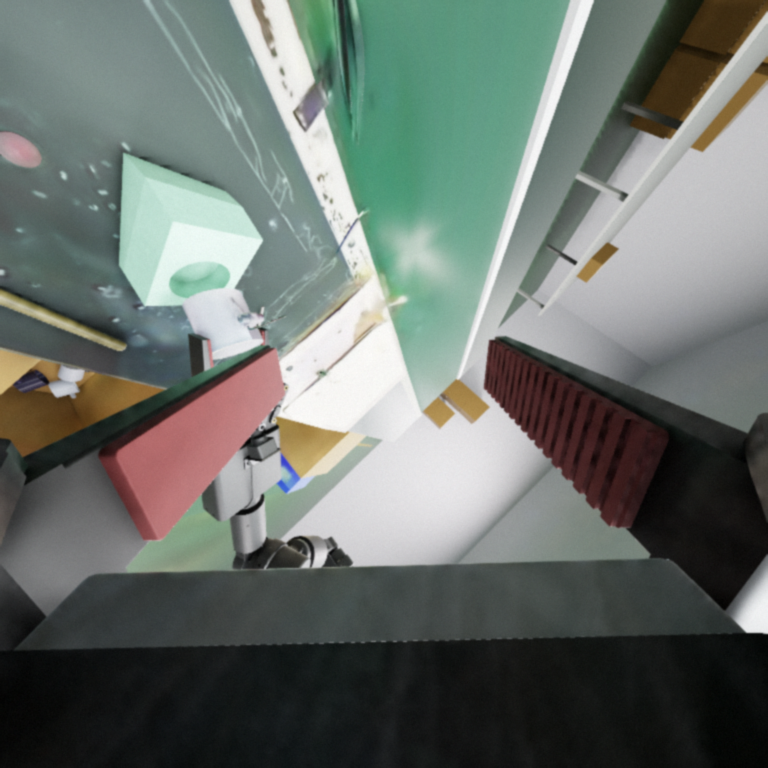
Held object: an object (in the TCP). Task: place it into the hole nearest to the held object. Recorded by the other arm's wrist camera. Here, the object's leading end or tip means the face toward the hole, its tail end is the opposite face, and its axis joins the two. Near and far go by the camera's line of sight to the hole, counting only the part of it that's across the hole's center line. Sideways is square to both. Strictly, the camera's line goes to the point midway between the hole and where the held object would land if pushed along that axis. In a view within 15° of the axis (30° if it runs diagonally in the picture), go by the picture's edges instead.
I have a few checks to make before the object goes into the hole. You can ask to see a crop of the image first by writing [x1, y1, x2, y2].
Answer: [140, 250, 270, 380]
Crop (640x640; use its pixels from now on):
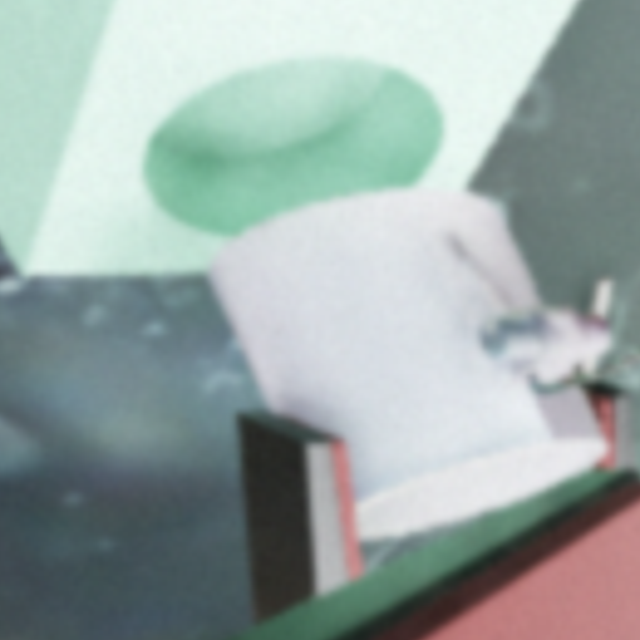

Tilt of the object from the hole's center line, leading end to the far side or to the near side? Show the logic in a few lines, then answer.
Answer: If it were straight, the object would be seen about 59° from end-on
It's seen about 70° from end-on
Its tail end leans 70 - 59 = 11° to the far side, so its leading end points to the near side
Answer: Near side

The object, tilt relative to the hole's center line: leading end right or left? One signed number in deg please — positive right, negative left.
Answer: 7
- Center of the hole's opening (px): (303, 153)
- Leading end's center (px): (361, 247)
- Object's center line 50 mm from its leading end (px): (465, 469)
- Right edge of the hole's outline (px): (440, 106)
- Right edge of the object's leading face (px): (500, 212)
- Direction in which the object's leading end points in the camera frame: [-0.37, -0.92, -0.11]
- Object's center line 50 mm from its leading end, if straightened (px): (486, 446)
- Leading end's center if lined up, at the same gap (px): (361, 246)
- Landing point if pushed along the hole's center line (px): (303, 154)
